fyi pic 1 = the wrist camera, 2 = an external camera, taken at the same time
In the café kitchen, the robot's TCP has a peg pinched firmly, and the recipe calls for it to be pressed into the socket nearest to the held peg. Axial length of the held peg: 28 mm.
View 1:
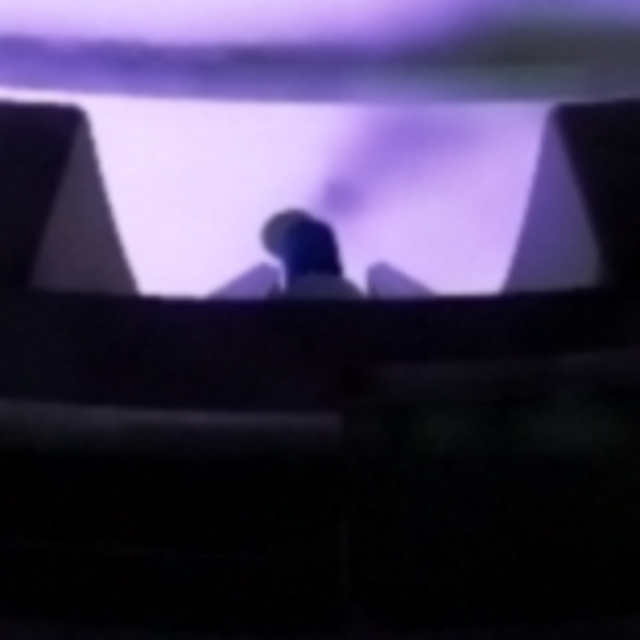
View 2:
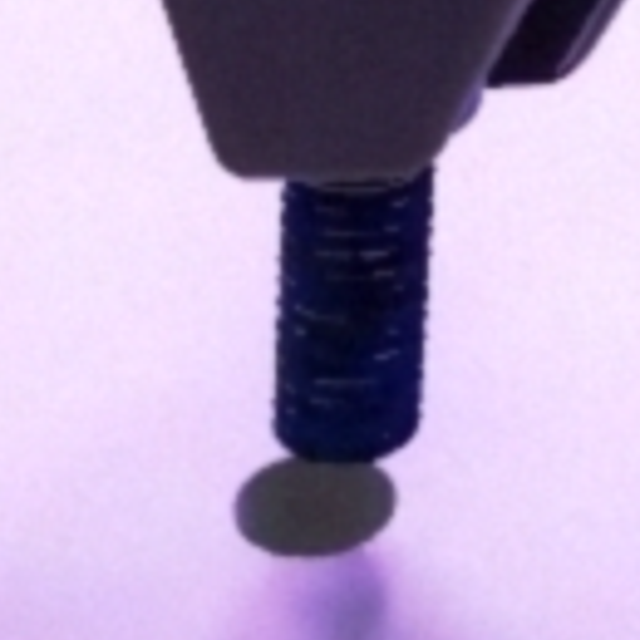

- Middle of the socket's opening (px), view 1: (292, 235)

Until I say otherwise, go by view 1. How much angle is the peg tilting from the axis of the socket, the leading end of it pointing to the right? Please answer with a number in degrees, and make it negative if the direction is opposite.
3.9

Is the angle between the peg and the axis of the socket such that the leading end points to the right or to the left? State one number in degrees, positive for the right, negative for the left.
3.9
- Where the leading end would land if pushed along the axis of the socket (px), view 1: (300, 216)
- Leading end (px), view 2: (346, 427)
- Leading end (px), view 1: (307, 240)
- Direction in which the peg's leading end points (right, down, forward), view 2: [-0.09, 0.93, 0.34]

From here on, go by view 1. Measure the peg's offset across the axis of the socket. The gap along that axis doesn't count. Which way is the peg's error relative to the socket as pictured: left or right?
Right

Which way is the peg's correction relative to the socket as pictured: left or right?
Left
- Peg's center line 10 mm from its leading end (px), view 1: (313, 274)
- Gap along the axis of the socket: 7.0 mm

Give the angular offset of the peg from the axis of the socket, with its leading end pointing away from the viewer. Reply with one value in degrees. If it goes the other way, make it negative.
3.8

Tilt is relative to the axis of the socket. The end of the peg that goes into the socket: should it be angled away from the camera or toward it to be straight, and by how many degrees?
Toward the camera, 3.8°

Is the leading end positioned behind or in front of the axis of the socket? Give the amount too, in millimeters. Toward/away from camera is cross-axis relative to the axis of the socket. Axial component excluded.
2.9 mm in front
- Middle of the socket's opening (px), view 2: (315, 502)
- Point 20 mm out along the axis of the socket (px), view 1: (314, 308)
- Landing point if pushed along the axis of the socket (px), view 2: (352, 532)
